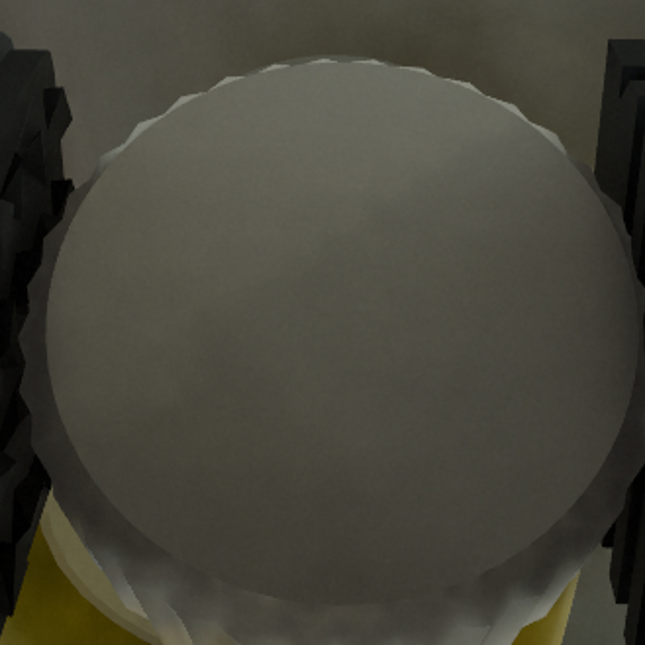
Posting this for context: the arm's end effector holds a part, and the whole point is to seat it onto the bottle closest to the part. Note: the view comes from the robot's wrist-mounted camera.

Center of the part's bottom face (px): (340, 417)
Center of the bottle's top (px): (344, 206)
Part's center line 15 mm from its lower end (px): (343, 303)
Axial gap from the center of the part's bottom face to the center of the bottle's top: 2.4 mm
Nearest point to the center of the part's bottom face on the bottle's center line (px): (347, 186)
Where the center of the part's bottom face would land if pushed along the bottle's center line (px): (337, 433)

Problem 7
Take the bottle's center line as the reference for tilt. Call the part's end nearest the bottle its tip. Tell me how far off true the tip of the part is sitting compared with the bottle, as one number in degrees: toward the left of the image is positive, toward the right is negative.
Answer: -3.1°

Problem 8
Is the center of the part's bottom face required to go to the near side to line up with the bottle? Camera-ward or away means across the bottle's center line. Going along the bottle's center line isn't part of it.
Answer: No

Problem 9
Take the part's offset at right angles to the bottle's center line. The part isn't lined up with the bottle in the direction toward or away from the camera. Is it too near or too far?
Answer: Too near

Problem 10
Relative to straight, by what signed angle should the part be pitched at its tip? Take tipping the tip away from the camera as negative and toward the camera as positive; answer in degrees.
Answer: +3.5°
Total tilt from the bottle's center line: 4.7°
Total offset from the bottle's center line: 15.6 mm
